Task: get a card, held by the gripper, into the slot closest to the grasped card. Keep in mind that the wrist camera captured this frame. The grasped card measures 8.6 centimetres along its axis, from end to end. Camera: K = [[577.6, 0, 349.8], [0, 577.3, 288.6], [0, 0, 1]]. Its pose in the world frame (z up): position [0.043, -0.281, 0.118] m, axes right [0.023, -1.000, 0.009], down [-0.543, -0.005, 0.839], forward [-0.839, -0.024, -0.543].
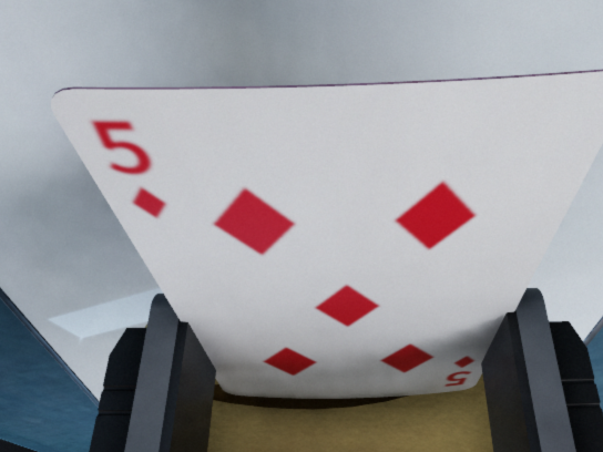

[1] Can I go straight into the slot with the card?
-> No. Tilt the card's tail end 3° further from the camera, pivoting on its leading end. Shift the card 8.1 mm to the left and 3.0 mm further from the camera. Then slide it straight in.

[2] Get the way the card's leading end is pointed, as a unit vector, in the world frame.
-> [-1.00, -0.03, -0.06]

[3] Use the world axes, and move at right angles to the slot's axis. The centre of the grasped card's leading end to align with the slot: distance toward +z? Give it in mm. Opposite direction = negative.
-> -2.8

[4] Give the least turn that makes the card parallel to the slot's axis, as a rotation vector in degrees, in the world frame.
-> [0, 3, -2]

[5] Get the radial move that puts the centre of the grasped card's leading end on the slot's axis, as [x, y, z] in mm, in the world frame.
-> [0.0, 8.2, -2.8]

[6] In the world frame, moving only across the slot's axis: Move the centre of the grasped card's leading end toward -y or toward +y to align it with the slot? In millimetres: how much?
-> 8.2 mm +y
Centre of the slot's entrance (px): [313, 396]
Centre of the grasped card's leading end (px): [349, 394]
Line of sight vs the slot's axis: 23°
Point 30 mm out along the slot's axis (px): [309, 334]
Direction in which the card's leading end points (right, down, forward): [0.01, 0.49, 0.87]
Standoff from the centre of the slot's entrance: 7.8 mm
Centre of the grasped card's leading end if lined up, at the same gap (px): [312, 382]
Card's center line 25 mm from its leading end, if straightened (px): [352, 341]
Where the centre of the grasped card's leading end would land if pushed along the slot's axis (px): [349, 407]
